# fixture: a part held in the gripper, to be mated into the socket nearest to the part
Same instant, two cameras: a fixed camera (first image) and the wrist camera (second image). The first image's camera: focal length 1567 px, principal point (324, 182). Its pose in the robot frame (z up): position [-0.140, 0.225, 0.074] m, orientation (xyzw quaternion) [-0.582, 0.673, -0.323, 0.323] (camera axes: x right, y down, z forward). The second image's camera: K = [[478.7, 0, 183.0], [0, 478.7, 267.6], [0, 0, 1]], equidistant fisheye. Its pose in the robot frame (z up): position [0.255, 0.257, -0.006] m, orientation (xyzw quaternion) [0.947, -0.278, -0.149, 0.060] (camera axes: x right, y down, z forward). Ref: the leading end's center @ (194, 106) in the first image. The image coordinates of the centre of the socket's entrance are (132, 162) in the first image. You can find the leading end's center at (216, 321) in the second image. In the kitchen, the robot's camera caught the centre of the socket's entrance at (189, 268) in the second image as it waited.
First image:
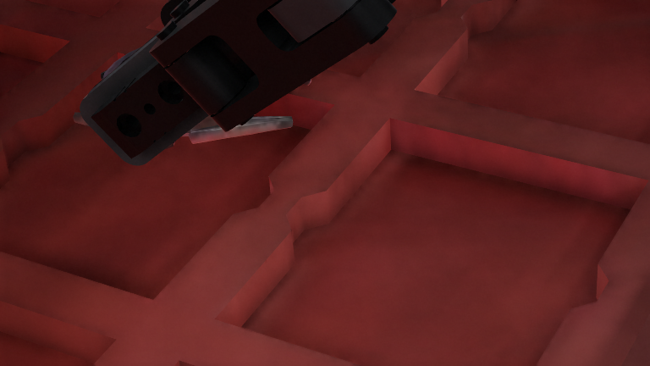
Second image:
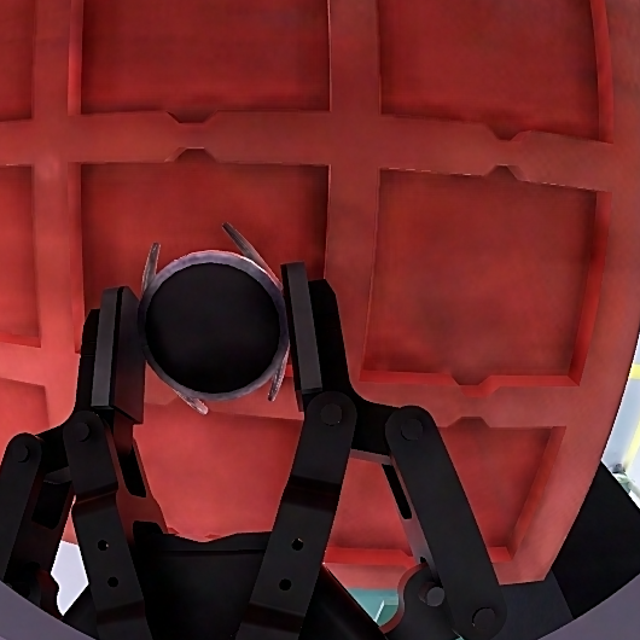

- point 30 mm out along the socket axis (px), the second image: (164, 289)
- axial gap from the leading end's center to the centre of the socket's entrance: 1.38 cm
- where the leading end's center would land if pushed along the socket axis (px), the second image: (223, 309)
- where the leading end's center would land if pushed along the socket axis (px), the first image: (200, 149)
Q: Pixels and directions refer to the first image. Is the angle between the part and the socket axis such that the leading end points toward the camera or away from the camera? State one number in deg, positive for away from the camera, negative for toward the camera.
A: -4
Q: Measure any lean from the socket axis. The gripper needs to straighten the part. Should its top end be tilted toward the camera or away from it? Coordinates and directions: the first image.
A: toward
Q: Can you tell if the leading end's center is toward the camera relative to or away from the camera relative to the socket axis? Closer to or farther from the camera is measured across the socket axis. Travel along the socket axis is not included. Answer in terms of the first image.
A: away
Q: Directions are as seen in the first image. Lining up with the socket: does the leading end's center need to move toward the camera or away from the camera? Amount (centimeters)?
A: toward, 0.12 cm
